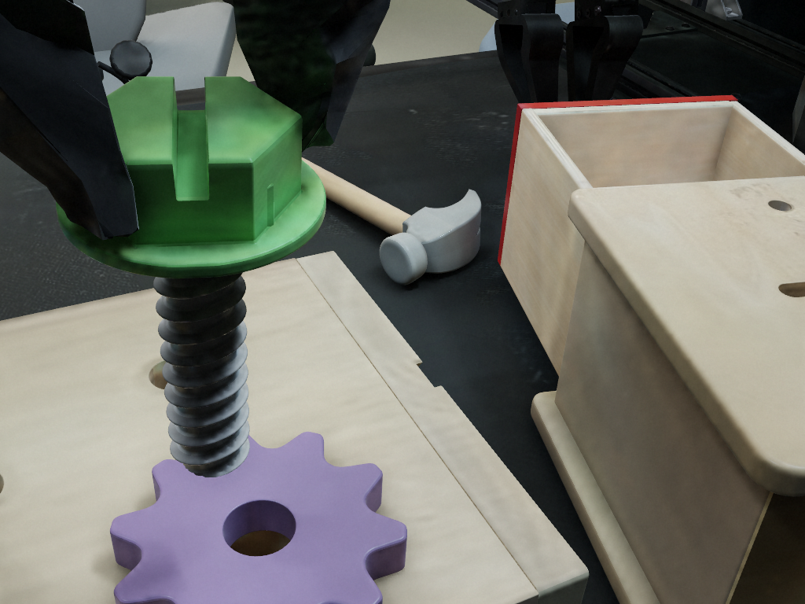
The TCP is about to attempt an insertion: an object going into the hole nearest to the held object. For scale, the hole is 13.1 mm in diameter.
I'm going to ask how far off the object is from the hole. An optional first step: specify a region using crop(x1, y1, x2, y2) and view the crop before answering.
crop(0, 124, 480, 604)
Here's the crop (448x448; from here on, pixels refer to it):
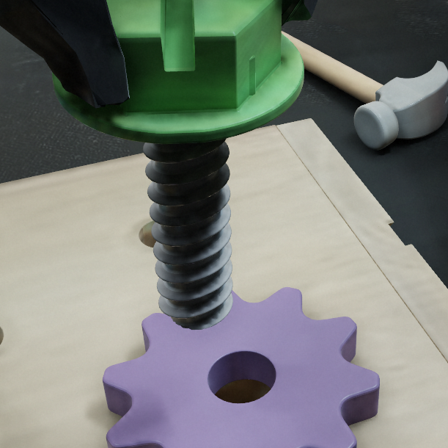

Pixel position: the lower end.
(200, 306)

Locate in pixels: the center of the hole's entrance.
(241, 376)

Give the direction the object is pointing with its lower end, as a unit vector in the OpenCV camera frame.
[-0.08, 0.80, 0.60]

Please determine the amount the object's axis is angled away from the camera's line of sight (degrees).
44°

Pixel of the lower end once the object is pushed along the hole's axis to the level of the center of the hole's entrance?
(209, 399)

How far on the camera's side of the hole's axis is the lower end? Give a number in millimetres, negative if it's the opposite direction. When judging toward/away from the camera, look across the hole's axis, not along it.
4.7

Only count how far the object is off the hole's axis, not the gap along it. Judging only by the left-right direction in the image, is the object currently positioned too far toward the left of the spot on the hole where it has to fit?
Yes

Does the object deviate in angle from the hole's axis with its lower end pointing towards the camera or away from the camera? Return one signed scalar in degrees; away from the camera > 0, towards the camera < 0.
2

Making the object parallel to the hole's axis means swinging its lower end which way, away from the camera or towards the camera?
towards

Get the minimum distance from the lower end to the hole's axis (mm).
8.0 mm
